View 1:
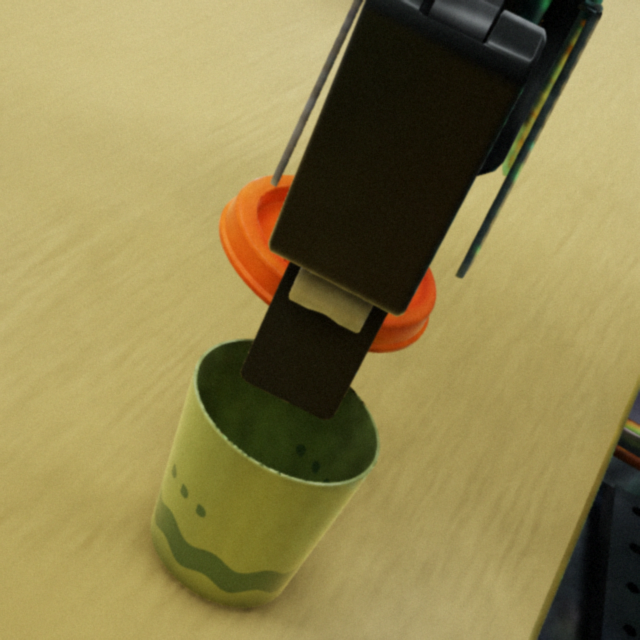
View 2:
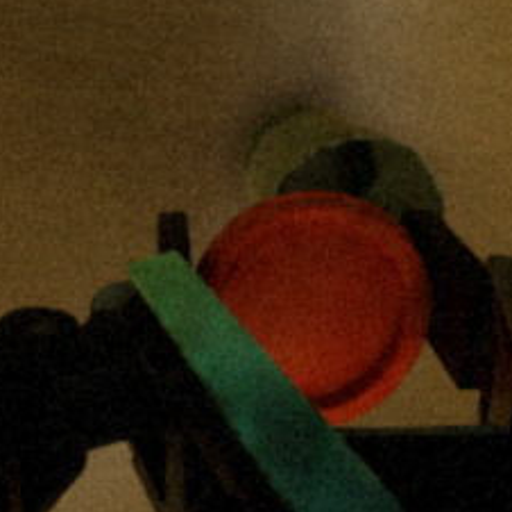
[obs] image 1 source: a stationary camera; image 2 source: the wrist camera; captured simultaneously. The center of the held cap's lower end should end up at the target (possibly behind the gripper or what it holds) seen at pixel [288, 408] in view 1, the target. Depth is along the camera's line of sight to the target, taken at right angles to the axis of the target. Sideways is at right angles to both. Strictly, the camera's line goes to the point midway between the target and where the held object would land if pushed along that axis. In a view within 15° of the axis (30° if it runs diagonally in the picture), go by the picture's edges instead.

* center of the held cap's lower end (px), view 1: [323, 271]
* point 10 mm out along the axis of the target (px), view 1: [306, 375]
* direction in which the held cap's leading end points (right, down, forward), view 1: [-0.45, 0.71, 0.54]
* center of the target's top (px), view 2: [355, 224]
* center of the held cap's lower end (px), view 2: [306, 305]
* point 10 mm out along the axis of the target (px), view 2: [368, 241]
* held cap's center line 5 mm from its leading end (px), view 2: [312, 315]
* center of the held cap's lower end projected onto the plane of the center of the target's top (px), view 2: [283, 256]
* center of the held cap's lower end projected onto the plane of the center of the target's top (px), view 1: [280, 352]
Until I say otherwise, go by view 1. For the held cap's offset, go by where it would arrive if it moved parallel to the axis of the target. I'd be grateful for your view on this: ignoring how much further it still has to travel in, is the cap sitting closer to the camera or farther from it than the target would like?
farther
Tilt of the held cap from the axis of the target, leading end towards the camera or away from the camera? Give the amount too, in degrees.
away, 1°
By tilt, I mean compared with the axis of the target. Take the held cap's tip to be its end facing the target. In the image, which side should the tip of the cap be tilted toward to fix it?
Right
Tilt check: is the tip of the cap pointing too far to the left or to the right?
left
